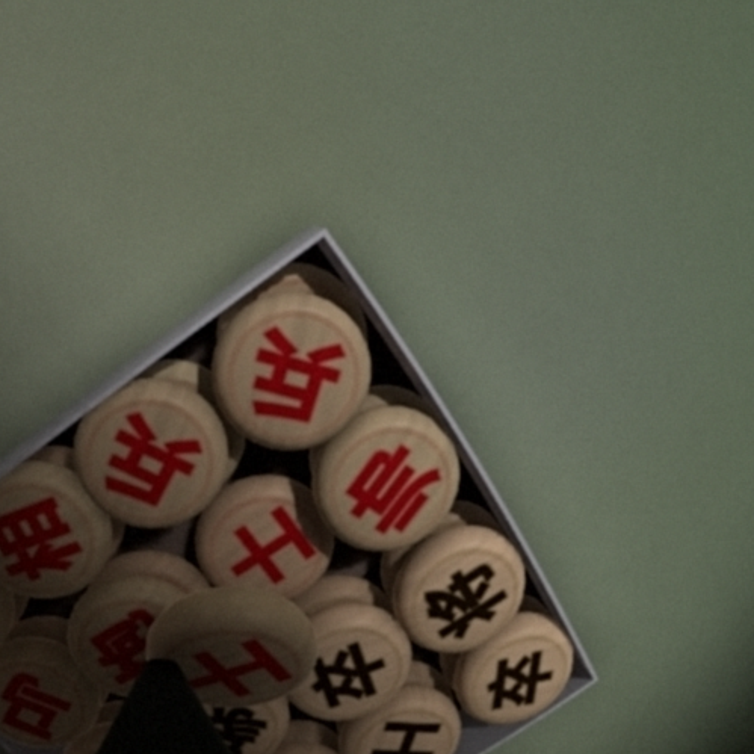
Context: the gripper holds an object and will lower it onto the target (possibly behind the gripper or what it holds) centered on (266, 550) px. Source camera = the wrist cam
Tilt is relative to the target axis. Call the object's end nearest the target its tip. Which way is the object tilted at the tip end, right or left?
Right
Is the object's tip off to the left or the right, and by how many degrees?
The right, 4°
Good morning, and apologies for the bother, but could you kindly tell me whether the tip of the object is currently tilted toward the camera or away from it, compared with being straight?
Toward
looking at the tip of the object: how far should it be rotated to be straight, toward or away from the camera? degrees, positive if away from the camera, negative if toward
+21°
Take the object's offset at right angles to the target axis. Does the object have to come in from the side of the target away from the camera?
Yes
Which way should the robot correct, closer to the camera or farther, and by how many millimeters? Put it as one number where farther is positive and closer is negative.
-1.6 mm
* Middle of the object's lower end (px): (232, 630)
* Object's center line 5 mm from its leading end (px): (231, 656)
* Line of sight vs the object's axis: 54°
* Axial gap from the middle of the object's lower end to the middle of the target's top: 23.9 mm
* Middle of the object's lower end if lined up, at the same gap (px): (276, 617)
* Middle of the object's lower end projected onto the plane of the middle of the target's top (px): (228, 562)
